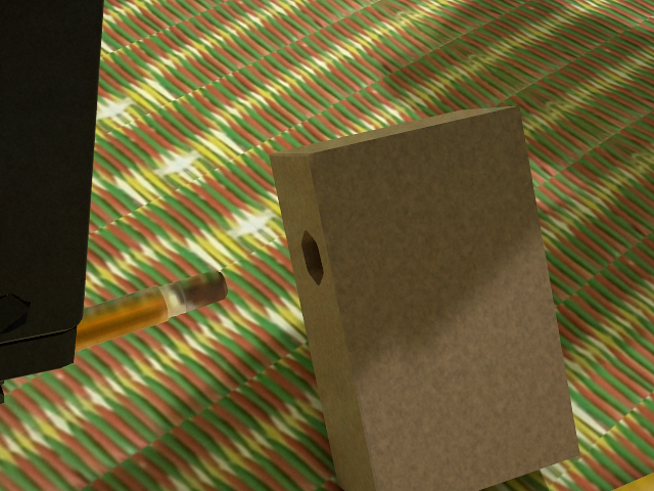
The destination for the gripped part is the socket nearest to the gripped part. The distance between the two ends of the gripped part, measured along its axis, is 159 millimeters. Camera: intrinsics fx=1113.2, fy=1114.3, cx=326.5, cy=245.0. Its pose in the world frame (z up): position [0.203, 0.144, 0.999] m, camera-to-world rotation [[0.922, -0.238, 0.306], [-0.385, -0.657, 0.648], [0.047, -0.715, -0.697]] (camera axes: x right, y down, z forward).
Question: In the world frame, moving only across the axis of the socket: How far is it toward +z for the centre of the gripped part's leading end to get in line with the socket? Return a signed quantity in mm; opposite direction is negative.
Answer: -5.3
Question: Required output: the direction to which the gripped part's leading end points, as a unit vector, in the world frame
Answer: [1.00, 0.06, 0.02]
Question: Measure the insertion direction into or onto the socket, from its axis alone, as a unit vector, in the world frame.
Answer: [1.00, 0.00, 0.00]
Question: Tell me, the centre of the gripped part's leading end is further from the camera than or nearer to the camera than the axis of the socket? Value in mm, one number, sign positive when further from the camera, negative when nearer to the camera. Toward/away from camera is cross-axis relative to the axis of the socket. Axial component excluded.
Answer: -7.6
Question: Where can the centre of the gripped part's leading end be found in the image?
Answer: (223, 283)
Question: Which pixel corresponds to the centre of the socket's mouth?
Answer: (312, 257)
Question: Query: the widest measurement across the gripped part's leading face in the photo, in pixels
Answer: 31
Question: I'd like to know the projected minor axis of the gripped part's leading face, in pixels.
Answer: 7
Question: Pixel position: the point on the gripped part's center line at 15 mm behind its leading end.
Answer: (158, 304)
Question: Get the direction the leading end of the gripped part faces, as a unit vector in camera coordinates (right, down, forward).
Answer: [0.90, -0.29, 0.33]
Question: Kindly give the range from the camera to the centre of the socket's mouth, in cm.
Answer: 25.7 cm
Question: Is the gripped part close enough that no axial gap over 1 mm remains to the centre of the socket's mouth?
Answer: No
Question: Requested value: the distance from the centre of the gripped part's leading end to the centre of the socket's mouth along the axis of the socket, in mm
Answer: 23.3
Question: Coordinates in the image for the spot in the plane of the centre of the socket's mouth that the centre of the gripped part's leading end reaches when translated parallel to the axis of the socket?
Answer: (322, 257)
